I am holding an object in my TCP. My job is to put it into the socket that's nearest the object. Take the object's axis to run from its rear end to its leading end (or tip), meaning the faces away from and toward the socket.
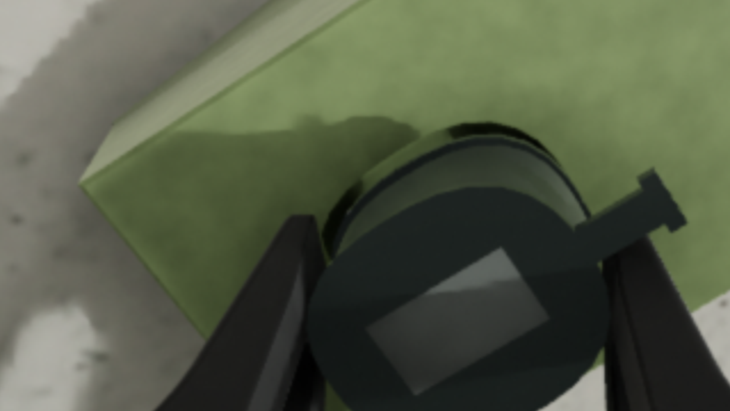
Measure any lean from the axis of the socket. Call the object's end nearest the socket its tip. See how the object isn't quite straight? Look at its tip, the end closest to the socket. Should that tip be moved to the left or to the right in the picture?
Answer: Left
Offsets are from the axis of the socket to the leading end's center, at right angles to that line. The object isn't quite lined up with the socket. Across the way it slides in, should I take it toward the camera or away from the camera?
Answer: away
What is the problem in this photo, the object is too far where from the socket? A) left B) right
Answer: B
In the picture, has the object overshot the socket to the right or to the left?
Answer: It has overshot to the right.
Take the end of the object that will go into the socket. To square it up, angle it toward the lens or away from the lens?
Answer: Toward the lens
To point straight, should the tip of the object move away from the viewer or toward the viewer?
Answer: toward
